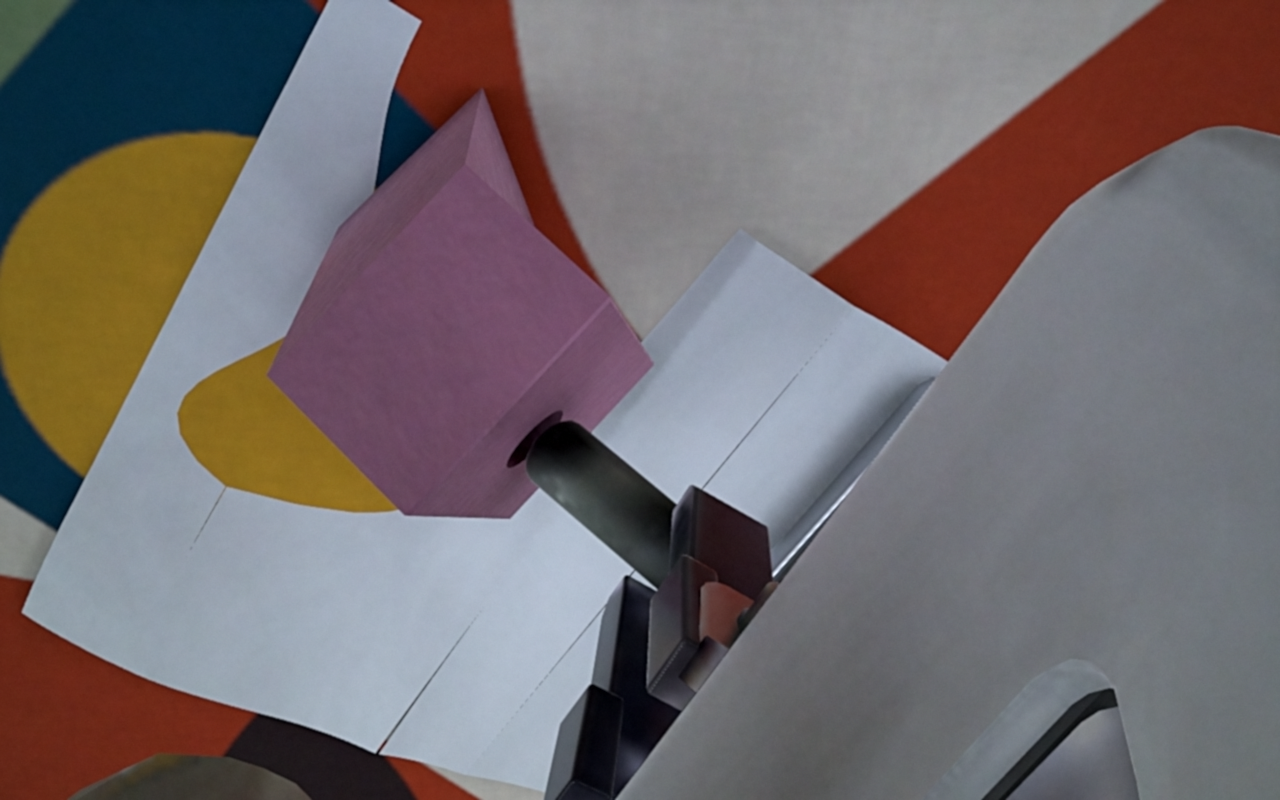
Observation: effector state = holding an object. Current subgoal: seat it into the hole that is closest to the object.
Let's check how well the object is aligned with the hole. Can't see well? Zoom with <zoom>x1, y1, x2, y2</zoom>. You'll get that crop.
<zoom>440, 340, 710, 610</zoom>
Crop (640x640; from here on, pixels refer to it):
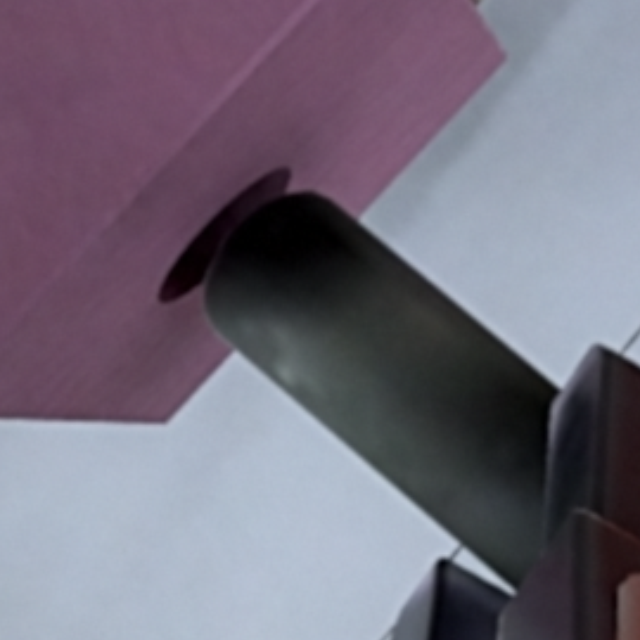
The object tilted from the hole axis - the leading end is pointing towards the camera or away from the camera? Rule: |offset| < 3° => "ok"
Away
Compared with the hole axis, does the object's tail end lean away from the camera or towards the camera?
Towards
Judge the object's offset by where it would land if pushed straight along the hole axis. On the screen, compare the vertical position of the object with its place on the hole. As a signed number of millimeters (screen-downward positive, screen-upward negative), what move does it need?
+0.7 mm
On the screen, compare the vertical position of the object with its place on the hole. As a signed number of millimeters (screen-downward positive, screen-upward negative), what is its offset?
-0.7 mm
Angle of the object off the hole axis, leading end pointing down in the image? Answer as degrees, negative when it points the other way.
3
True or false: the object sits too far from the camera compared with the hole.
False
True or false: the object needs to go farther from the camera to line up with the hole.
True
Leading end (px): (236, 234)
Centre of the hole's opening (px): (225, 235)
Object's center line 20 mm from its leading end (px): (406, 378)
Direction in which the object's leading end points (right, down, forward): [-0.75, -0.60, 0.27]
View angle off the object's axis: 72°
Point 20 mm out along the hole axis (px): (387, 391)
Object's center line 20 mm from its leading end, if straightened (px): (400, 391)
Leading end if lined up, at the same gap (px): (233, 243)
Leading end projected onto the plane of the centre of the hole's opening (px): (228, 226)
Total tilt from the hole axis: 7°
